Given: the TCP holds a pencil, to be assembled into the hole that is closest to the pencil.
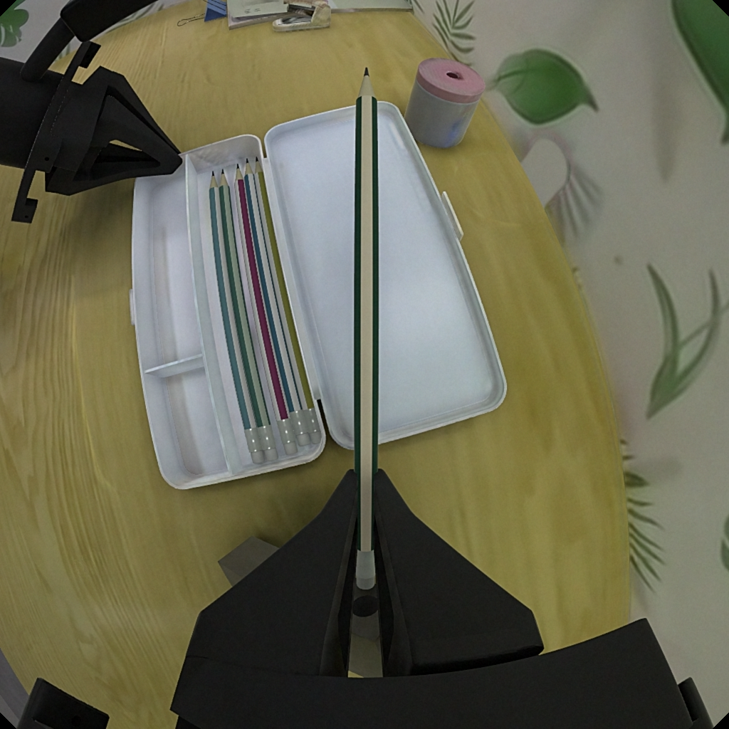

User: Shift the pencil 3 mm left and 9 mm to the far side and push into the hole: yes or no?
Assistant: No. That move goes the wrong way. Swing the pencil's back end 13° left and 5° to the near side, pivoting on its leading end. Shift the pencil 3 mm left and 9 mm to the near side. Then slide it straight in.
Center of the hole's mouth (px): (365, 606)
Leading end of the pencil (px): (365, 585)
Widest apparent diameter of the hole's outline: 30 px
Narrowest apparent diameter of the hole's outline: 21 px
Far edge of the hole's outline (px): (361, 596)
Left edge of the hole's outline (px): (350, 610)
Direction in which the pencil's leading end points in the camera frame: [0.00, 1.00, 0.07]
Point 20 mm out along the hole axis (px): (352, 569)
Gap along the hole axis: 2 mm
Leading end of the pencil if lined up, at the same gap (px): (364, 603)
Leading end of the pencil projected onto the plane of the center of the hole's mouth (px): (366, 587)
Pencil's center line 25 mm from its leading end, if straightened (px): (349, 536)
